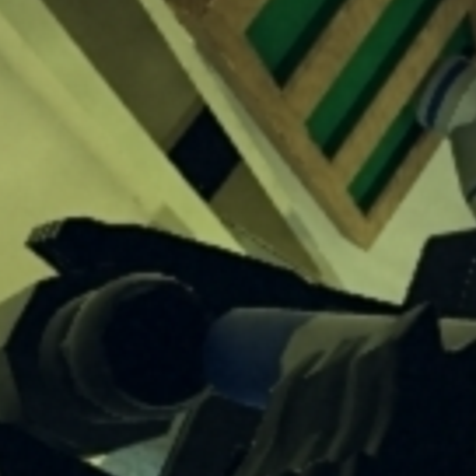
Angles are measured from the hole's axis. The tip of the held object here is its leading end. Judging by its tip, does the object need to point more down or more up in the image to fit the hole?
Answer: down
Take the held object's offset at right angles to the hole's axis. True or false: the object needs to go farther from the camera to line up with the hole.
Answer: False
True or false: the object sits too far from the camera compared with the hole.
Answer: True
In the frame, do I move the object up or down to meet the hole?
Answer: up
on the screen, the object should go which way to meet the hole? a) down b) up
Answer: b
